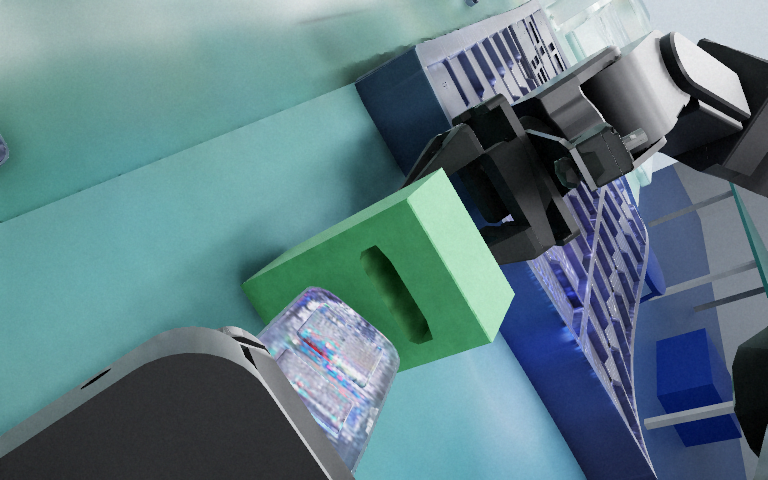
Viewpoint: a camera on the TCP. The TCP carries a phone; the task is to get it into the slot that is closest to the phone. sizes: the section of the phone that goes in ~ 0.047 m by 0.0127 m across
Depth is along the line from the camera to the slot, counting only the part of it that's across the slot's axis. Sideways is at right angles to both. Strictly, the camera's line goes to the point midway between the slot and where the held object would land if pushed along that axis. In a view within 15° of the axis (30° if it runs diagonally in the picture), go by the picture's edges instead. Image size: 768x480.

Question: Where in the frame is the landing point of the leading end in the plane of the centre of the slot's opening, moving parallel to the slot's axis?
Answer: [379, 294]
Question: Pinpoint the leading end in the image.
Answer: [354, 322]
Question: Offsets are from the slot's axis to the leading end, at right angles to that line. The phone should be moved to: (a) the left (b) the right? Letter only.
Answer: b
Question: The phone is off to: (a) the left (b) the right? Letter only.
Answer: a
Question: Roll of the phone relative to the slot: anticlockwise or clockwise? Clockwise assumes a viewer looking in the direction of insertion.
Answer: Anticlockwise
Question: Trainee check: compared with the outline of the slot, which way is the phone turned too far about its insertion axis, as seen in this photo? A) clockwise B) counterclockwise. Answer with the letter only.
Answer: B
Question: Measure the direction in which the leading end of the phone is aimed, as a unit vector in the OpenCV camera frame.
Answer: [0.24, -0.30, 0.92]
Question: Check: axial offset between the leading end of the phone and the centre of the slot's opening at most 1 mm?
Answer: No
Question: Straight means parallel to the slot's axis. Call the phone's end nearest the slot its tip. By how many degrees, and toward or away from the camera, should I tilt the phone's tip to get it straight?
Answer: 11 degrees, toward the camera.
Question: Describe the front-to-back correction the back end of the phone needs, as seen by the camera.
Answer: Leaning away from the camera
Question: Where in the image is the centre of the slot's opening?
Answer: [396, 296]
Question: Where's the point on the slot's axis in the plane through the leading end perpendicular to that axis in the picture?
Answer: [372, 325]
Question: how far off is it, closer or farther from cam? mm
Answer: farther, 4.9 mm
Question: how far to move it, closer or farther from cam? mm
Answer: closer, 4.9 mm
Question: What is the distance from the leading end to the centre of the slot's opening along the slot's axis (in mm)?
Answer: 24.5 mm
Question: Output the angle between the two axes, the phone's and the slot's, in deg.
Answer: 12 deg
